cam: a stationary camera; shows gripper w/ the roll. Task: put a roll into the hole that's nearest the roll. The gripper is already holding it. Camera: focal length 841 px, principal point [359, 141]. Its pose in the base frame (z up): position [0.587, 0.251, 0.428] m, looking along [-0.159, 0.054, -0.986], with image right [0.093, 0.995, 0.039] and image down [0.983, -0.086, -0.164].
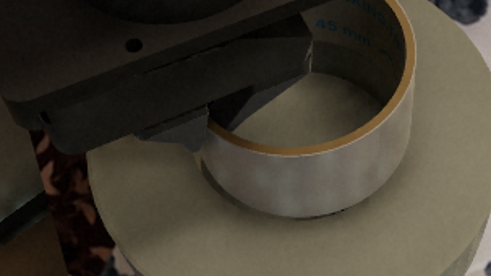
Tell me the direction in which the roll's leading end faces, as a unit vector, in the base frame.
[0.36, 0.01, -0.93]
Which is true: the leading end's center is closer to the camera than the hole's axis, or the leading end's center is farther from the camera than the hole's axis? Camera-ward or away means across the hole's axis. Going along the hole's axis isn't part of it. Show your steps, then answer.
Leading end at [304, 119], hole at [297, 123]
Gap along the axis ≈ 7.6 mm
Pushed straight in, it lands at [305, 129]
Its miss has a component of 7.1 px closer to the camera
Scale that way ≈ 2.17 px/mm
Offset = 7.1 / 2.17 = 3.3 mm
Final answer: closer
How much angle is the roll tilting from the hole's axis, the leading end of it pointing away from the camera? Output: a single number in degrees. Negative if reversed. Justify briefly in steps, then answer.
If it were straight, the roll would be seen about 31° from end-on
It's seen about 32° from end-on
Its back end leans 32 - 31 = 1° farther from the camera, so its leading end points closer to the camera
Final answer: -1
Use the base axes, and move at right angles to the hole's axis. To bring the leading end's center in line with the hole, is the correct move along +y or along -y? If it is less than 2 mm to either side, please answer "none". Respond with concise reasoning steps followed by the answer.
Move right ≈ -2.7 mm, along [-0.03, 1.00, -0.01]
Move farther from the camera ≈ 3.3 mm, along [-0.94, -0.03, -0.34]
y: -2.7 × 1.0 + 3.3 × -0.03 = -2.8 mm
Final answer: -y
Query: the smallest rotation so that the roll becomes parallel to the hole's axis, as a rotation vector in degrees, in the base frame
[-1, 1, 0]
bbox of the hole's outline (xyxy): [190, 37, 403, 220]
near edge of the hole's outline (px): [307, 220]
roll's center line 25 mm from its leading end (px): [299, 83]
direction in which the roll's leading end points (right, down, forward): [0.01, 0.50, 0.86]
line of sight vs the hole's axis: 31°
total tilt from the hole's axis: 1°
